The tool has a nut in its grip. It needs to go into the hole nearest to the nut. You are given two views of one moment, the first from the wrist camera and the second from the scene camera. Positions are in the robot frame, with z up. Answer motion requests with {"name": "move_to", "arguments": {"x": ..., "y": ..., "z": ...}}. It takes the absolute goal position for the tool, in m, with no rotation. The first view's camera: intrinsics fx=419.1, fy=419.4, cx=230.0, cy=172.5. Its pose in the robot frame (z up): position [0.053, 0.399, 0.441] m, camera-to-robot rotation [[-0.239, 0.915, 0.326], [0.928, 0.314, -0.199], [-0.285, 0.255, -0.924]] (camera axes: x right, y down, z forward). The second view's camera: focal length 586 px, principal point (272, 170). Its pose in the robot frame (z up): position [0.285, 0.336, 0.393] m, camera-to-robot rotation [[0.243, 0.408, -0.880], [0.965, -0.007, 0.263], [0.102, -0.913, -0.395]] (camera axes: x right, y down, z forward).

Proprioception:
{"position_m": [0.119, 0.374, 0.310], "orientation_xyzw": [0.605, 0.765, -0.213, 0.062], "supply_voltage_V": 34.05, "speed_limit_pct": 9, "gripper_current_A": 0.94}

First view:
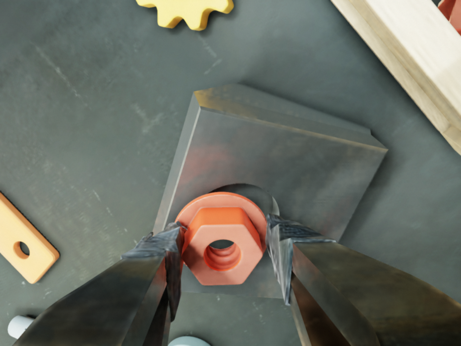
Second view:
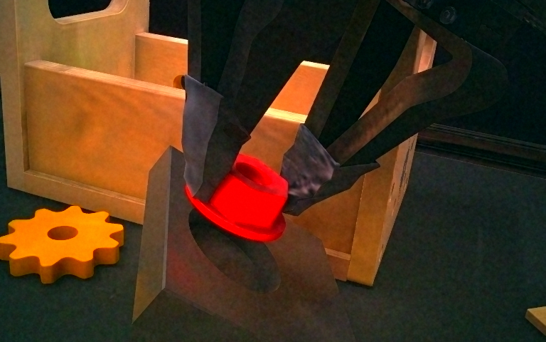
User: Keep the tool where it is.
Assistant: {"name": "move_to", "arguments": {"x": 0.119, "y": 0.374, "z": 0.310}}

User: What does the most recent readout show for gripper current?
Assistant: 0.94 A
